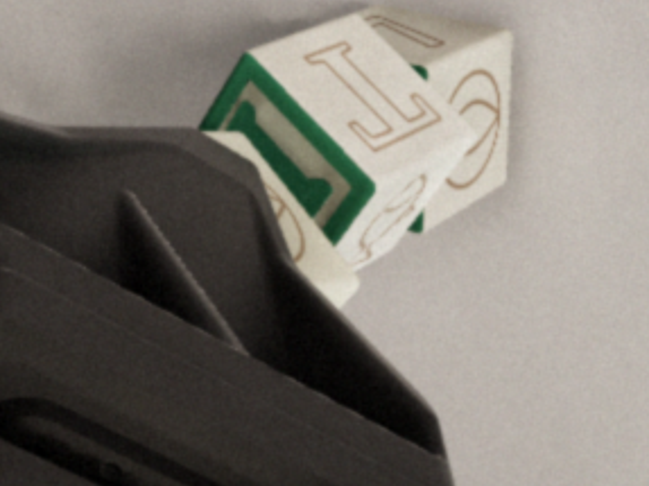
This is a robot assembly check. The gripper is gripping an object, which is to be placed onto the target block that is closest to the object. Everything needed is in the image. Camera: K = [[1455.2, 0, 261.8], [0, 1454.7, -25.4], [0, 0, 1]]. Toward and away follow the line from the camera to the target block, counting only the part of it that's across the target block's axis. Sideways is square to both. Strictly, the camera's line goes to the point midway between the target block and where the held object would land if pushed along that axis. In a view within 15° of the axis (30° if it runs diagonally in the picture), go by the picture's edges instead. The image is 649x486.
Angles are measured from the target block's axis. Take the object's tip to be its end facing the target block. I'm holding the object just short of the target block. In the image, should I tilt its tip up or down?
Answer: Up

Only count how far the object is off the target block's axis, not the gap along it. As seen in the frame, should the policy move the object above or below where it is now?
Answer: Above

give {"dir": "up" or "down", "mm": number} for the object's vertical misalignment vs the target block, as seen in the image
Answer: {"dir": "down", "mm": 10}

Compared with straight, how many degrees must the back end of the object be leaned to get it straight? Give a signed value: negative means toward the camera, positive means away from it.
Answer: +12°
